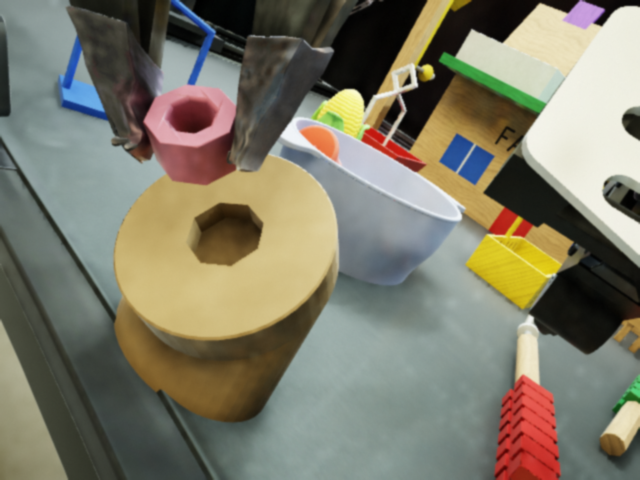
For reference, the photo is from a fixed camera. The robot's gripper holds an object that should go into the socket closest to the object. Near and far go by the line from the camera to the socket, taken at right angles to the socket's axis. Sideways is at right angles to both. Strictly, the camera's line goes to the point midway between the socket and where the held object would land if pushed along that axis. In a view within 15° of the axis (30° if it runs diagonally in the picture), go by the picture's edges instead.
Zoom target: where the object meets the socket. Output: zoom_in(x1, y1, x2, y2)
zoom_in(110, 50, 360, 300)
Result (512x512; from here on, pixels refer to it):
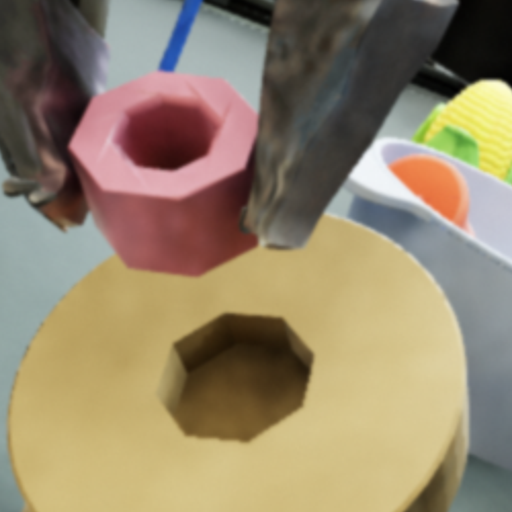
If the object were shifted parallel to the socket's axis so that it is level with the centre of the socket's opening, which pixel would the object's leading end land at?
[232, 331]
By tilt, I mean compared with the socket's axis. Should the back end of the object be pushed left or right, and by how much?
Left, 5°
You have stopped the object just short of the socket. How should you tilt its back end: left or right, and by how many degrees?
Left, 5°
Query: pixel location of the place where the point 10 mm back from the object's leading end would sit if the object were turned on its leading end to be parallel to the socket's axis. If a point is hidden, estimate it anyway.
[162, 151]
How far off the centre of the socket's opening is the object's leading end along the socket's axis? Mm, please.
24 mm
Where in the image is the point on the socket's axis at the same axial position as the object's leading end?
[188, 259]
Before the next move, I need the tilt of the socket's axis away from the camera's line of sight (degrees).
37°
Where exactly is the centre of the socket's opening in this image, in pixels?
[235, 374]
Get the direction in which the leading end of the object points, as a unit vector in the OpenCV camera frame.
[-0.03, 0.55, 0.83]
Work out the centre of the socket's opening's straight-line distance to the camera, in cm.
14.2 cm
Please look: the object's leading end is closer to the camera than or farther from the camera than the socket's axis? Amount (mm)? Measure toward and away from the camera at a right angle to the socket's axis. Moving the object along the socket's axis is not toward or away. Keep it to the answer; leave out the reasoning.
farther, 7 mm
